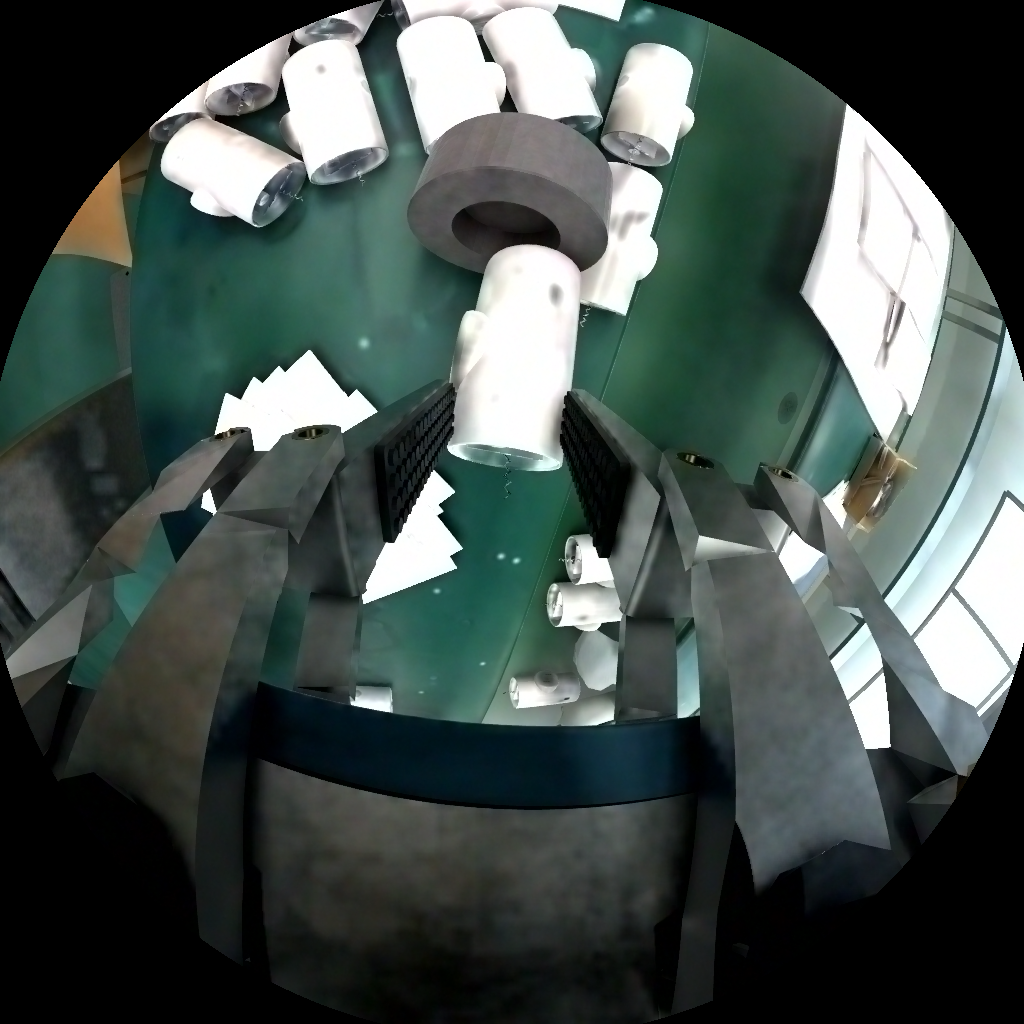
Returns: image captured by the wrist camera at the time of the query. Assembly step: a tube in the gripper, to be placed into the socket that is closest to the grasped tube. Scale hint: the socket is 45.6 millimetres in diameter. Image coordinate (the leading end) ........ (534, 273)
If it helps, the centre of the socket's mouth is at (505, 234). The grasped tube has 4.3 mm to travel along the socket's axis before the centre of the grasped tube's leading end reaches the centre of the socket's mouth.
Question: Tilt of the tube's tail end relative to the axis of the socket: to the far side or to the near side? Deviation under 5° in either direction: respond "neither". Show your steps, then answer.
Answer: Leading end at (534, 273)
50 mm back along its center line: (519, 362)
If it were straight, that would be at (516, 369)
The difference has a component of 5.5 px to the near side
At about 0.61 px/mm, that's 5.5 / 0.61 = 9.0 mm
Its tail end leans asin(9.0 / 50) = 10° that way, so its leading end points to the far side
=> near side
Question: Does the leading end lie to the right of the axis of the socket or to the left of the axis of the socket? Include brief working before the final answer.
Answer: Leading end at (534, 273), socket at (505, 234)
Gap along the axis ≈ 4.3 mm
Pushed straight in, it lands at (535, 265)
Its miss has a component of 35.7 px right
Scale that way ≈ 2.26 px/mm
Offset = 35.7 / 2.26 = 15.8 mm
=> right
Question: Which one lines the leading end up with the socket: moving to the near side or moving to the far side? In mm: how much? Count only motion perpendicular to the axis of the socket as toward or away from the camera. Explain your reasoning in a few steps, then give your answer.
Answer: Leading end at (534, 273), socket at (505, 234)
Gap along the axis ≈ 4.3 mm
Pushed straight in, it lands at (535, 265)
Its miss has a component of 25.7 px to the far side
Scale that way ≈ 1.13 px/mm
Offset = 25.7 / 1.13 = 22.7 mm
=> near side, 22.7 mm
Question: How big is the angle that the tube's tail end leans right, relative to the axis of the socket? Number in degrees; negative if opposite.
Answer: 0
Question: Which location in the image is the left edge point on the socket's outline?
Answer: (451, 227)
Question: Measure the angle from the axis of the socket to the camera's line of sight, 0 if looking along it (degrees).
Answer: 55°
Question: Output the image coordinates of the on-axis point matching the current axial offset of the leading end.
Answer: (503, 242)
